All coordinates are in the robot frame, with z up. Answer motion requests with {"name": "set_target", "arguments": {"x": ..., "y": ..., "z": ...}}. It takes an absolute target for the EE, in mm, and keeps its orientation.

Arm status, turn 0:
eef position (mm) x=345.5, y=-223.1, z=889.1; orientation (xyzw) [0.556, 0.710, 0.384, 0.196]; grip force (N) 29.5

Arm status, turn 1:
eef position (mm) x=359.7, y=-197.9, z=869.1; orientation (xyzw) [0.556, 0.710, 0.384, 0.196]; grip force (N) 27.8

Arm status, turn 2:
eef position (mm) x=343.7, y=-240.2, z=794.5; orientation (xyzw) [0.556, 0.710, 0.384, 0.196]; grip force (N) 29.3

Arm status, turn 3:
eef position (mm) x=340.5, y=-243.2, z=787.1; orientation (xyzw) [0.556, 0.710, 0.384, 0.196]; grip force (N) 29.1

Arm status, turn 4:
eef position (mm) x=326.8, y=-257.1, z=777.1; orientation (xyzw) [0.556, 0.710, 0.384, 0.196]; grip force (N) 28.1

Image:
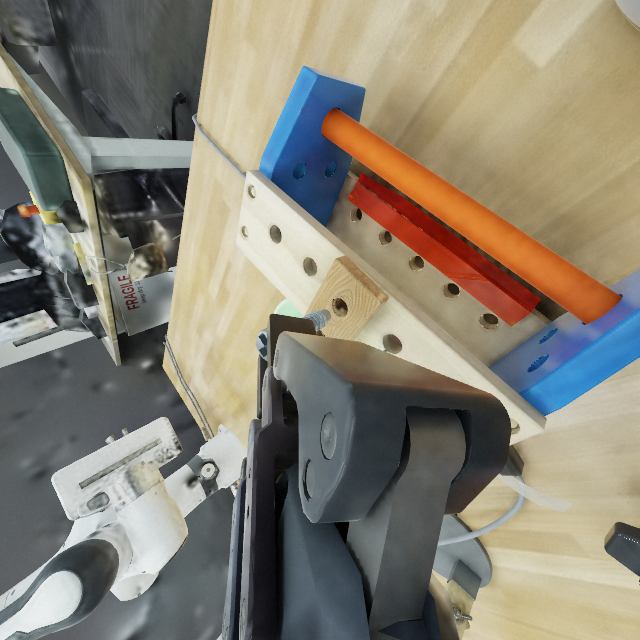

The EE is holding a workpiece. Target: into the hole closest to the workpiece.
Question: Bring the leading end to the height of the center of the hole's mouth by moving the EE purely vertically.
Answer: {"name": "set_target", "arguments": {"x": 326.8, "y": -257.1, "z": 761.6}}
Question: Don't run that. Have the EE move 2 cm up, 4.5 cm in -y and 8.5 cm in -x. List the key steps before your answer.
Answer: Now at x=326.8, y=-257.1, z=777.1
Move by x=-85.0, y=-45.0, z=20.0
x: 326.8 - 85.0 = 241.8
y: -257.1 - 45.0 = -302.1
z: 777.1 + 20.0 = 797.1
Final answer: {"name": "set_target", "arguments": {"x": 241.8, "y": -302.1, "z": 797.1}}
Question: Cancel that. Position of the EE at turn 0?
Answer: x=345.5, y=-223.1, z=889.1
